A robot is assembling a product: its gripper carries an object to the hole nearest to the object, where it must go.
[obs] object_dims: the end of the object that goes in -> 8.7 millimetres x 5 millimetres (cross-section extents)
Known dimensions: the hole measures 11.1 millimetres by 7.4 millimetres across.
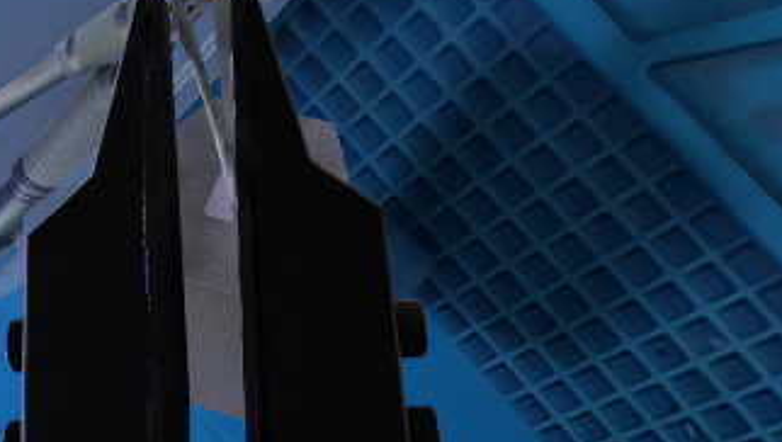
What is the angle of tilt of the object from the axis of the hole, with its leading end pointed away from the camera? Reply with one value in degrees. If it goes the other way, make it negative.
4
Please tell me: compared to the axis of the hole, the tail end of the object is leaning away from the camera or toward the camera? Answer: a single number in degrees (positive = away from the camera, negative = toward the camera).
-4
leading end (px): (236, 181)
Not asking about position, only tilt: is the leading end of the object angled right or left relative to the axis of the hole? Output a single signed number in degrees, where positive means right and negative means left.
3
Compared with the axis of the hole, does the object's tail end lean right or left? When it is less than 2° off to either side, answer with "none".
left
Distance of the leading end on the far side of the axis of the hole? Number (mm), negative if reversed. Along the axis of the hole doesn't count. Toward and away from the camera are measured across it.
0
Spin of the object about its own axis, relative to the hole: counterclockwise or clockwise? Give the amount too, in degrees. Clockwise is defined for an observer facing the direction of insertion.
counterclockwise, 33°
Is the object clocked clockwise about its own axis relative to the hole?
no
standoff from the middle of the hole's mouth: 2 mm
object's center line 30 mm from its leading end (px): (212, 57)
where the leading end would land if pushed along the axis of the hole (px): (237, 189)
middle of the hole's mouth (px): (238, 190)
